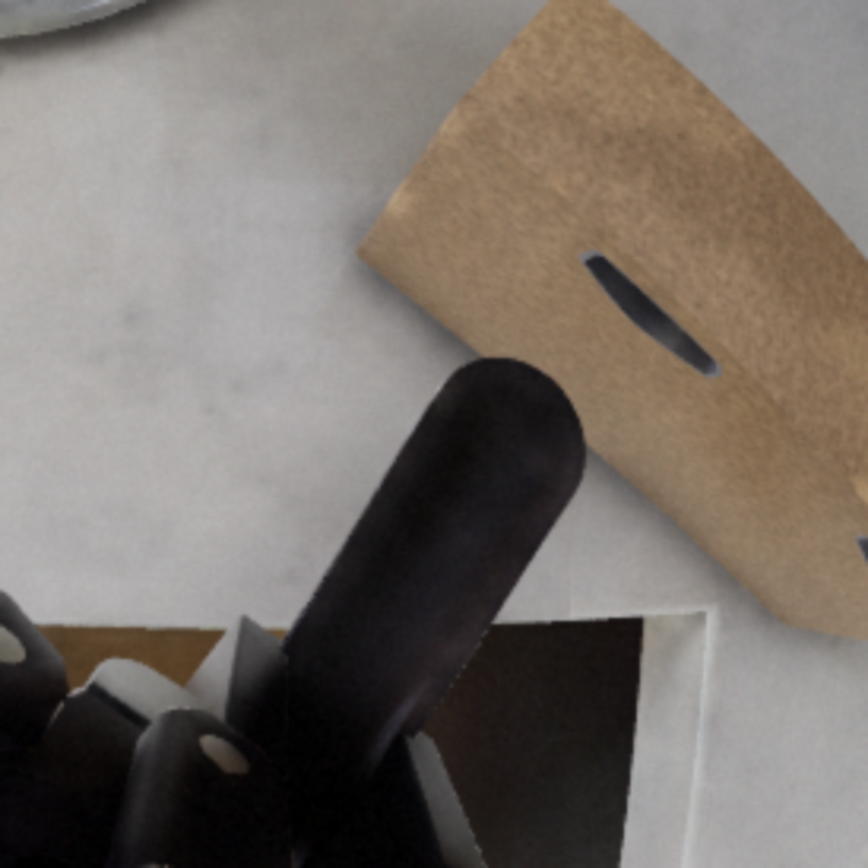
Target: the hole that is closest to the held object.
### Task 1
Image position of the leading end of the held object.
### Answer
[546, 378]
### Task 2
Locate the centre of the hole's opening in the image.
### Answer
[649, 318]
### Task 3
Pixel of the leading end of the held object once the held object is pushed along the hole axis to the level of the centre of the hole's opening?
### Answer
[612, 275]
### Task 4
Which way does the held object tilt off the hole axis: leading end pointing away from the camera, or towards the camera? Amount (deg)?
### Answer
Away, 5.6°
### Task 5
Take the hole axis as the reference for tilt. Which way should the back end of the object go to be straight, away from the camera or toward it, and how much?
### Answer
Away from the camera, 5.6 degrees.
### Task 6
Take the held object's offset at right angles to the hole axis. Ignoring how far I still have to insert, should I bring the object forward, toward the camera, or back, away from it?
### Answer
I should bring it back.
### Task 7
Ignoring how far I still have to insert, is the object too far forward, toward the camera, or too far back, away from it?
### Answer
It's too far forward.
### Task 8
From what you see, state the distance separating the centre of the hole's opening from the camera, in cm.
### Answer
12.9 cm
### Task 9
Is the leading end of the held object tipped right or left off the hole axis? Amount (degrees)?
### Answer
Left, 2.7°
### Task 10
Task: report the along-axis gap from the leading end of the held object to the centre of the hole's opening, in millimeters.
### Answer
21.3 mm
